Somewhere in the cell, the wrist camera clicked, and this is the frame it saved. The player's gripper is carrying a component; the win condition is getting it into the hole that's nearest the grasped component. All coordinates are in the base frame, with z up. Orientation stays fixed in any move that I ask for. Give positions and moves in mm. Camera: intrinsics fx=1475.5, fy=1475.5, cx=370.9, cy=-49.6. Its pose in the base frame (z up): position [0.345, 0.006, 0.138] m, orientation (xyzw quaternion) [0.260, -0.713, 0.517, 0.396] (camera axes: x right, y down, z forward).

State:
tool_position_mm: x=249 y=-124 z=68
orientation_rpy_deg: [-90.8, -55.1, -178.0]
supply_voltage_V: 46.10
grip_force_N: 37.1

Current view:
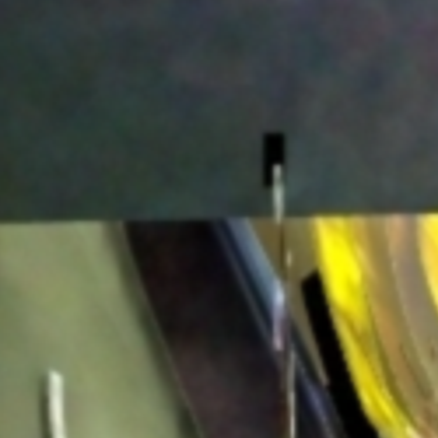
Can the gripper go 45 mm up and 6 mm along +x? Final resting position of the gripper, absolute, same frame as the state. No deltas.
x=255 y=-124 z=113
